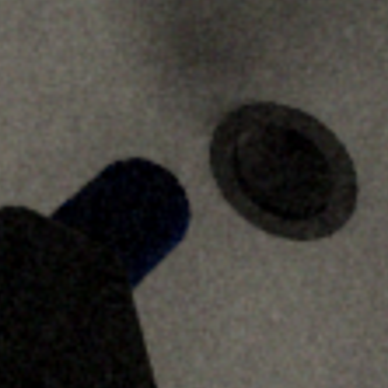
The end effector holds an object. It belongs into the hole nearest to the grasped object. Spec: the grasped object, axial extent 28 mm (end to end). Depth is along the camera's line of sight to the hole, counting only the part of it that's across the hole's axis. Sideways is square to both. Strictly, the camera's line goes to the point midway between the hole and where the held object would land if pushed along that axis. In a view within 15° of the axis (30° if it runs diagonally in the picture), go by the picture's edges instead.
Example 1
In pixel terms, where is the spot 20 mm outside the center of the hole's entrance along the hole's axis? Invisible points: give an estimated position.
(179, 314)

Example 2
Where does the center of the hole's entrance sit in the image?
(282, 172)

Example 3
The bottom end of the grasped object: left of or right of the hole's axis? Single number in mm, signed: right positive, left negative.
-7.1

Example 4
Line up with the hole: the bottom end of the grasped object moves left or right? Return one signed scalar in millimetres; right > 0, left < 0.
+7.1

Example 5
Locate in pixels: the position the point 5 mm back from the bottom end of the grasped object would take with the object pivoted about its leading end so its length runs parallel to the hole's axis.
(114, 239)

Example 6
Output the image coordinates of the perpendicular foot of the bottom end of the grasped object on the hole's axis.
(238, 232)

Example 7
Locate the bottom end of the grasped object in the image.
(142, 205)

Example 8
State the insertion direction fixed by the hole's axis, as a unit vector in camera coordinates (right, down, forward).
[0.46, -0.41, 0.79]

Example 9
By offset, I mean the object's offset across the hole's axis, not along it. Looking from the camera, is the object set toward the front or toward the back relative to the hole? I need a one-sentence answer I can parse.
It is set toward the back.

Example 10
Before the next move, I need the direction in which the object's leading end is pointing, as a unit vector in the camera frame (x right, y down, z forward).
[0.41, -0.22, 0.89]

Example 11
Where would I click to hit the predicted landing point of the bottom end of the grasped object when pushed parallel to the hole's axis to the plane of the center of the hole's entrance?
(189, 147)

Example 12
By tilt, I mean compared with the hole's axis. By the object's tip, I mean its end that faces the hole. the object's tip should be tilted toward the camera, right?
yes

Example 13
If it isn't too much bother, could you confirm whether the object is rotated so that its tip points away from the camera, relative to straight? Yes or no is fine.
Yes

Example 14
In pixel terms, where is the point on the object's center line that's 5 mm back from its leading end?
(117, 228)
